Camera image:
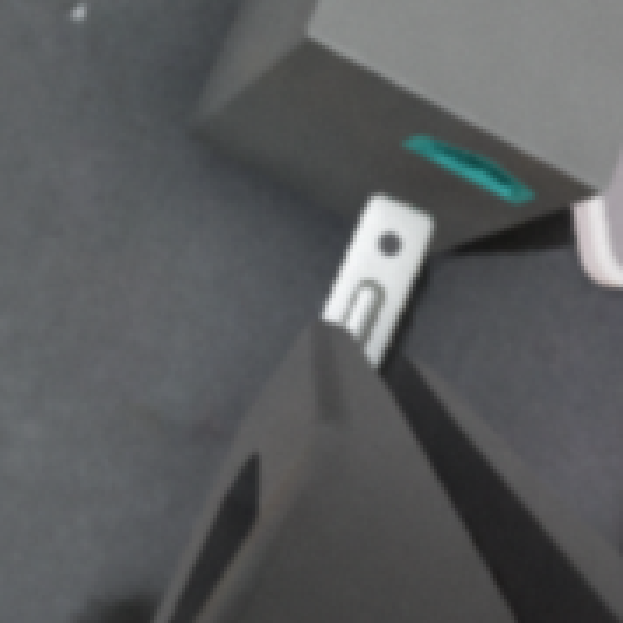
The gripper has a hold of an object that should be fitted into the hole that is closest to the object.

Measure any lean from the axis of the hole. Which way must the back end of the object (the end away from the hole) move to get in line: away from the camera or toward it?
Toward it
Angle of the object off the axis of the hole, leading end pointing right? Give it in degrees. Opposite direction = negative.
1
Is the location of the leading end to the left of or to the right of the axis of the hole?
left
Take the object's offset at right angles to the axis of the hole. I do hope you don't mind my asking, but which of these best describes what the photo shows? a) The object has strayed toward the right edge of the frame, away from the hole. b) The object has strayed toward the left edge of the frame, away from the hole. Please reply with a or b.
b
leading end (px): [405, 204]
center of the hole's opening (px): [474, 168]
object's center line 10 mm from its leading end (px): [366, 301]
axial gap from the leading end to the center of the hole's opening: 6.0 mm
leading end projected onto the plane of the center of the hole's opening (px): [426, 149]
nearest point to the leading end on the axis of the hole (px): [453, 223]
